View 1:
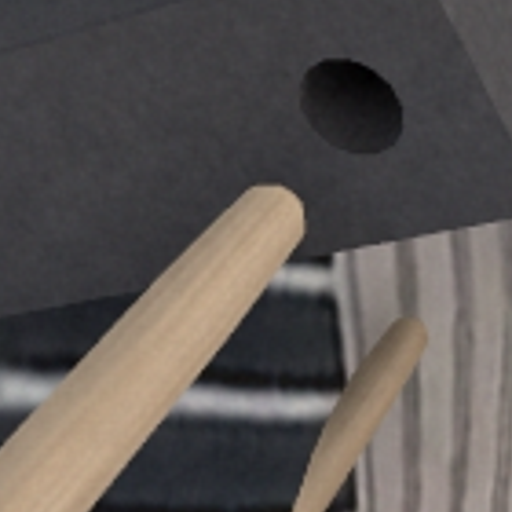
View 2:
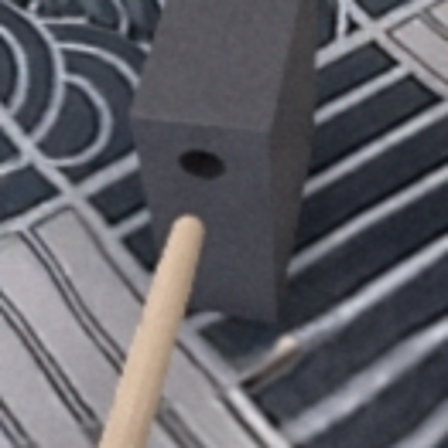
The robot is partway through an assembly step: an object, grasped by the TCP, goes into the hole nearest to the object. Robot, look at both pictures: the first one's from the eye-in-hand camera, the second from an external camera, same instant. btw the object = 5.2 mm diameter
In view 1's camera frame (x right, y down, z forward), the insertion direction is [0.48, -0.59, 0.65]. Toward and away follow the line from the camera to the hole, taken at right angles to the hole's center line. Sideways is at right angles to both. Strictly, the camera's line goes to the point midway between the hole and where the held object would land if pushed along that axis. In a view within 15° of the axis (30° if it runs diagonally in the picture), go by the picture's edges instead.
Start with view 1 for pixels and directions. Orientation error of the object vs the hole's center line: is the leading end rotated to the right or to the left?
right

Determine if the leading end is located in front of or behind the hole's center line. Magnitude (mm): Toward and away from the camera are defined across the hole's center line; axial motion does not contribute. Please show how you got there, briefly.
View 1: leading end at (281, 206), hole at (350, 107)
View 2: leading end at (191, 221), hole at (202, 164)
Let g be the gap along the axis, d the offset away from view 1's camera, and s the offset to the right in view 1
s ≈ 0.2 mm
In view 1 it looks 6.6 mm out along the axis: 0.67 g + 0.74 d = 6.6
In view 2 it looks 0.5 mm across the axis (right is positive): 0.7 d + 0.72 s = 0.5
Solving: g = 9.3 mm, d = 0.5 mm
Final answer: behind, 0.5 mm
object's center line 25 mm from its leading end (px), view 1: (39, 485)
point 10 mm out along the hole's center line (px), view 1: (275, 206)
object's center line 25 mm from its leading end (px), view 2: (138, 394)
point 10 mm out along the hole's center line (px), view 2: (186, 224)
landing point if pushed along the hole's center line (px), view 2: (205, 166)
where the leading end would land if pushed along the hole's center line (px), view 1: (349, 115)

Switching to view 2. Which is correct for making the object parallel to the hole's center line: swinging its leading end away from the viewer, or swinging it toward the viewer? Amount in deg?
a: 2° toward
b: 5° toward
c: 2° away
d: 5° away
c

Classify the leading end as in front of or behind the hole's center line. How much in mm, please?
behind, 0.2 mm

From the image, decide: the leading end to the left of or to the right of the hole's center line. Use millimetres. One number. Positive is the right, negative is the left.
0.5
